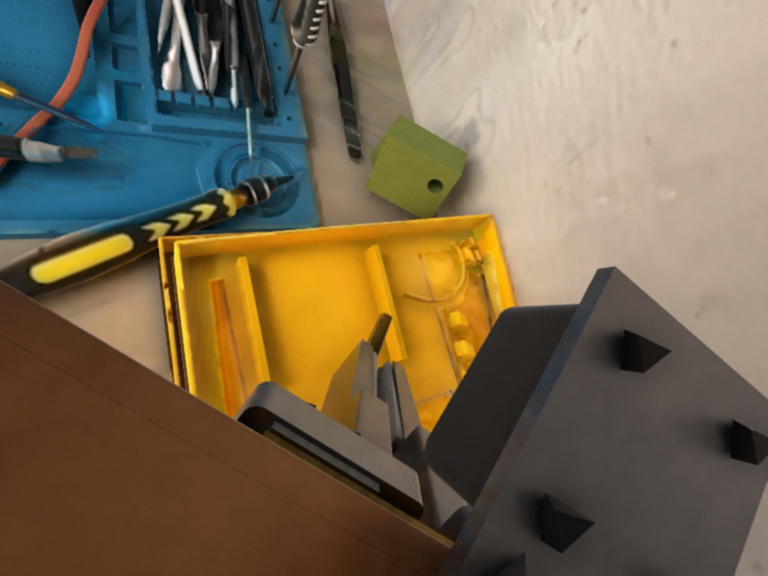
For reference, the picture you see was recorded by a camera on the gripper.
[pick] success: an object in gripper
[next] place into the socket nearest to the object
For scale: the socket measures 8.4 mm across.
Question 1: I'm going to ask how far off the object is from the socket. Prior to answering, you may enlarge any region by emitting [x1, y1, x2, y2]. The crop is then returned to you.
[280, 80, 580, 380]
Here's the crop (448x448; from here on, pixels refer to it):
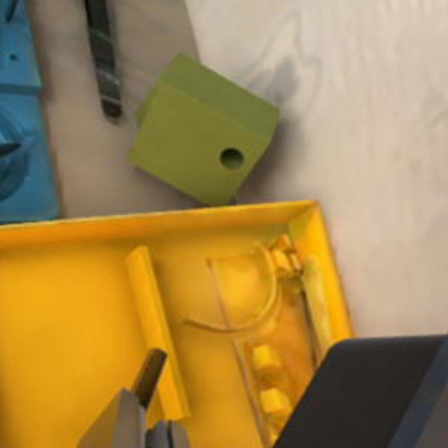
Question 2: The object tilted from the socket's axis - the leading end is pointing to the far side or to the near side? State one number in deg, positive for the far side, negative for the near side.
-14
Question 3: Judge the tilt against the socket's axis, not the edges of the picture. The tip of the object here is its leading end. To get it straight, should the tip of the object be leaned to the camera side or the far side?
Lean it 14° to the far side.
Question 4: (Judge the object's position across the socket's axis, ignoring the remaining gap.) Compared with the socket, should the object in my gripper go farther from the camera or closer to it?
It should go farther from the camera.
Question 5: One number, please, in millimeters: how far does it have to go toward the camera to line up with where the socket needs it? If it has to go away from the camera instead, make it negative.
-5.7 mm
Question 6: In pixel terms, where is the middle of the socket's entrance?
(232, 158)
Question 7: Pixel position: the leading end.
(159, 351)
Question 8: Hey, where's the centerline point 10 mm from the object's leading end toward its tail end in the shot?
(144, 388)
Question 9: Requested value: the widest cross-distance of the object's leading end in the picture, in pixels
19
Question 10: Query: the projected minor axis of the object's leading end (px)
7
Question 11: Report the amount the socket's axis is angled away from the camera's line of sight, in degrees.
35
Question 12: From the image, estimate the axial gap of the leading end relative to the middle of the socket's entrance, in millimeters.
90.5
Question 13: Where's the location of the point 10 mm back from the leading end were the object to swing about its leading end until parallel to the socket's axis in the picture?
(147, 385)
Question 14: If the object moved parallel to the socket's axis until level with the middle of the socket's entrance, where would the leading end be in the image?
(236, 145)
